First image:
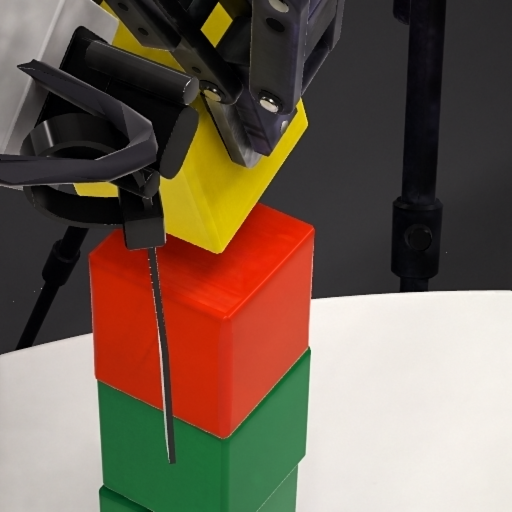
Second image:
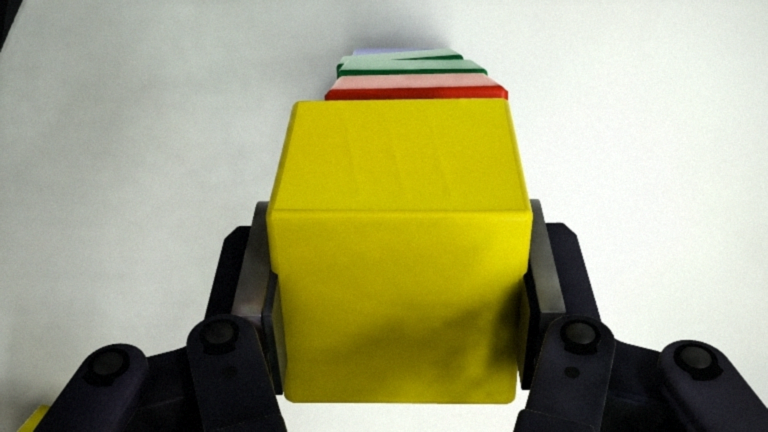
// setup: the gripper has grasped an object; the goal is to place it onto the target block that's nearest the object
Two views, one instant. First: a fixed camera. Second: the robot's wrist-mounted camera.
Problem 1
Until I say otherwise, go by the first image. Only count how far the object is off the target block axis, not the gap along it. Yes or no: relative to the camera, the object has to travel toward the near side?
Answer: Yes

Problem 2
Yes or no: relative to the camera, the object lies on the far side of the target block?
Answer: Yes

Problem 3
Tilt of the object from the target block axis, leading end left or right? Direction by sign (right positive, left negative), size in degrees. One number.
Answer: +11

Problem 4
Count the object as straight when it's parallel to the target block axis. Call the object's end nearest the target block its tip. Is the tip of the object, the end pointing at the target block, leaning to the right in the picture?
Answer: Yes

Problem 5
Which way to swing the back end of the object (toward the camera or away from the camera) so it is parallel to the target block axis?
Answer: away

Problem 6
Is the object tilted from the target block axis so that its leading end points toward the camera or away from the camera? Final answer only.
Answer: away
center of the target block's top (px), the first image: (202, 238)
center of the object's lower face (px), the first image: (192, 160)
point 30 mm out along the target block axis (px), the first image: (202, 158)
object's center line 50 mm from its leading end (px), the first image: (154, 51)
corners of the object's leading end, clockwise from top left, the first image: (167, 69), (311, 124), (220, 257), (75, 195)
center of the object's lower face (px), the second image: (400, 189)
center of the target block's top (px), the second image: (417, 177)
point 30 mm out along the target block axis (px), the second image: (420, 202)
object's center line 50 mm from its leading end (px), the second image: (402, 321)
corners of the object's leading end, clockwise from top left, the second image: (290, 98), (509, 95), (498, 269), (305, 271)
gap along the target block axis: 25.7 mm
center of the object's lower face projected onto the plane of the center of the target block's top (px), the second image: (399, 169)
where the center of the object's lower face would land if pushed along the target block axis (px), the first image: (193, 228)
